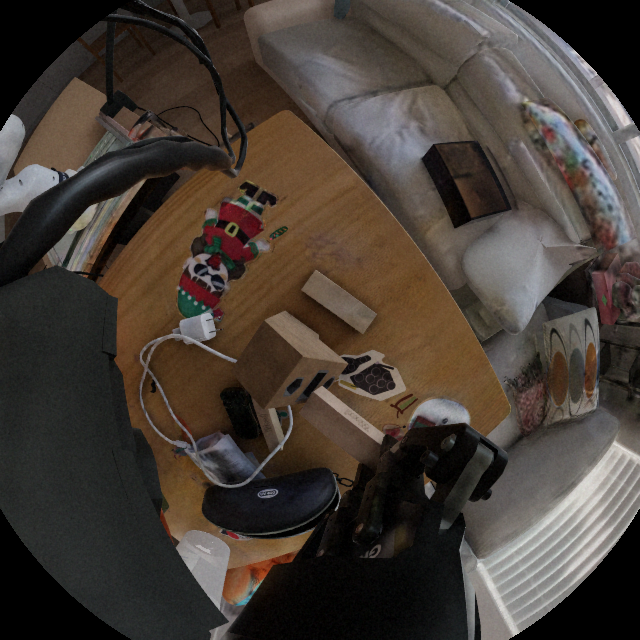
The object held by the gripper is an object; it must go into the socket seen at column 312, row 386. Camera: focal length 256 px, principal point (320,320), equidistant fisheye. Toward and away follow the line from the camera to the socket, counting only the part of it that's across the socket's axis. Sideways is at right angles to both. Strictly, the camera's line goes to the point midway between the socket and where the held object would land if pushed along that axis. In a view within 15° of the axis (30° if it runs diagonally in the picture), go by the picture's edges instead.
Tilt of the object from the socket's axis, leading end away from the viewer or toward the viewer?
toward
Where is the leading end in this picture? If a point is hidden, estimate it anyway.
(310,399)
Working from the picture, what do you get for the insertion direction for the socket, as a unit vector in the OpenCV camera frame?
[-0.70, -0.55, 0.45]
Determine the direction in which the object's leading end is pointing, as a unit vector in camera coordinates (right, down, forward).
[-0.76, -0.56, 0.33]
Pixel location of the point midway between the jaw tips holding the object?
(382,456)
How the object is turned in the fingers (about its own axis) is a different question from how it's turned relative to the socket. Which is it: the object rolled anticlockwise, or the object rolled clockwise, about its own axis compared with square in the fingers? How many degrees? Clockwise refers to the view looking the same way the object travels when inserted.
12° anticlockwise
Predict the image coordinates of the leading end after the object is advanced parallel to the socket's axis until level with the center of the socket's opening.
(306,395)
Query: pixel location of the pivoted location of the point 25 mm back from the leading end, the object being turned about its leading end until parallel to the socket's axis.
(333,421)
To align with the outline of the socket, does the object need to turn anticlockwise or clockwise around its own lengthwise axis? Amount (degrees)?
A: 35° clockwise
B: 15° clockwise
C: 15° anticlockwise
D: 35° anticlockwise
B
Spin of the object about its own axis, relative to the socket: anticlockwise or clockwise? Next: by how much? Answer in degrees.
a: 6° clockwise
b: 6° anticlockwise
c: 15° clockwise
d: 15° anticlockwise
d
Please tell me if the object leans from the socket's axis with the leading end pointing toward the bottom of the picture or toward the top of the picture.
down
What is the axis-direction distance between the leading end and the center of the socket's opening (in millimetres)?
4.2
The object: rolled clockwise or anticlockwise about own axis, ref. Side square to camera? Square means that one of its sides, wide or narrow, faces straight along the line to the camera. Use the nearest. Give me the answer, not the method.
anticlockwise
